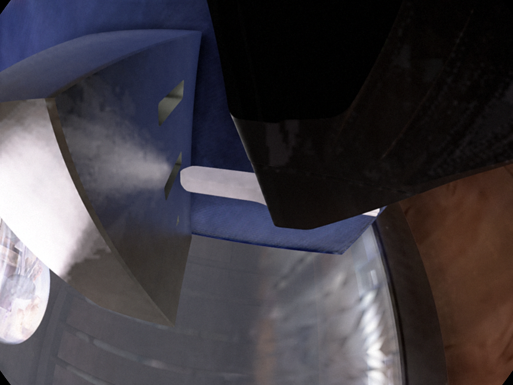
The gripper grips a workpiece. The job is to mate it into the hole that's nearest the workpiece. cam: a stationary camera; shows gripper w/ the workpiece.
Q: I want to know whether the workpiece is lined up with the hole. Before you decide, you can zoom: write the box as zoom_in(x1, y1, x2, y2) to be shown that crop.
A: zoom_in(120, 90, 260, 230)
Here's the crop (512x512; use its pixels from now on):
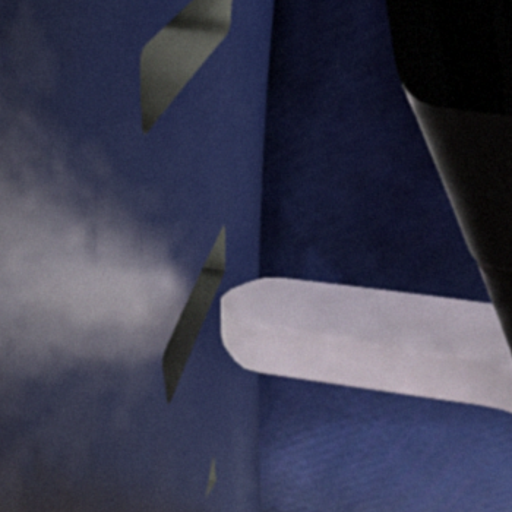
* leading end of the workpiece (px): (221, 317)
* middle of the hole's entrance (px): (196, 309)
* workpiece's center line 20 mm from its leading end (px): (472, 350)
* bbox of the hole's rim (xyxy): [161, 222, 225, 408]
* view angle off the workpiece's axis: 77°
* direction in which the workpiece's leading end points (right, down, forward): [-0.98, -0.13, -0.13]
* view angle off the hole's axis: 76°
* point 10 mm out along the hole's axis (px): (318, 329)
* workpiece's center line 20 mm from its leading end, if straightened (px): (470, 359)
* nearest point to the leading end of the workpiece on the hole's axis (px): (223, 313)
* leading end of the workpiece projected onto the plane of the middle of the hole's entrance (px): (194, 312)
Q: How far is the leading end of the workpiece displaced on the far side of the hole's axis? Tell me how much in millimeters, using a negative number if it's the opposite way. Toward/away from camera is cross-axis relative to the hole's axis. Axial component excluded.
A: -0.4
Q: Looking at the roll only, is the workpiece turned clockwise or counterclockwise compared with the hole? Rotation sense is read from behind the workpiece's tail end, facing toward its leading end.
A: clockwise
